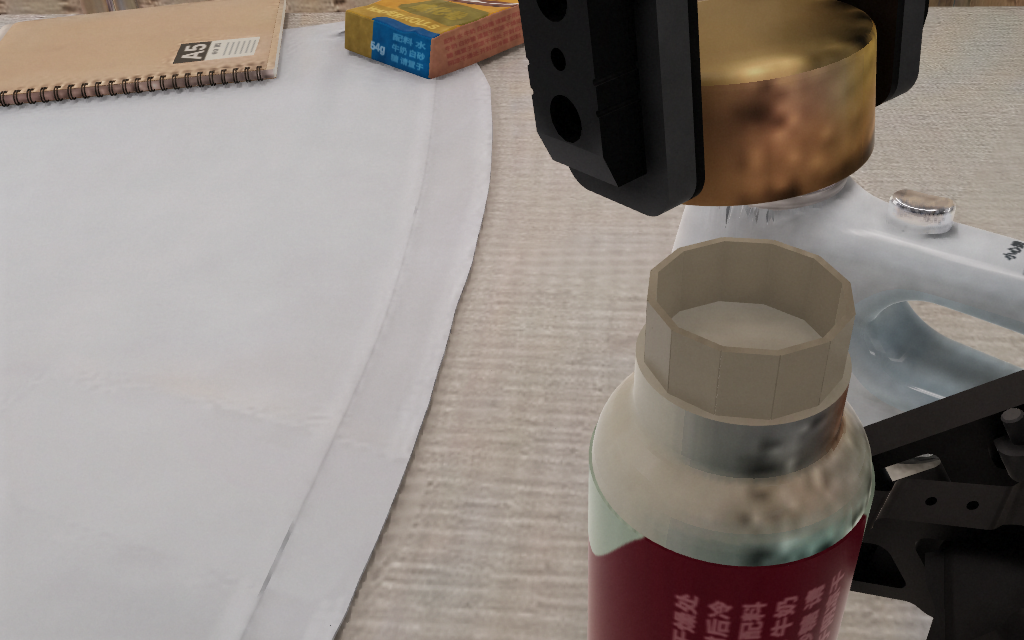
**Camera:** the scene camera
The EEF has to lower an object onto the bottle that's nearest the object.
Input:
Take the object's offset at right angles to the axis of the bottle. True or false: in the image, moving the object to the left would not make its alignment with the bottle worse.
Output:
False

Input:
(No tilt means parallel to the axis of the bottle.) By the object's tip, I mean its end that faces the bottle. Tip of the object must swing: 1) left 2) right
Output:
1

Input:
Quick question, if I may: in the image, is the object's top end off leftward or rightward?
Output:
It is off 6.9° leftward.

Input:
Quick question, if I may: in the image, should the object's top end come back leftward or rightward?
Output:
It should come back 6.9° rightward.

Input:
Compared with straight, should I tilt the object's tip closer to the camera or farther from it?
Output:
Farther from the camera.
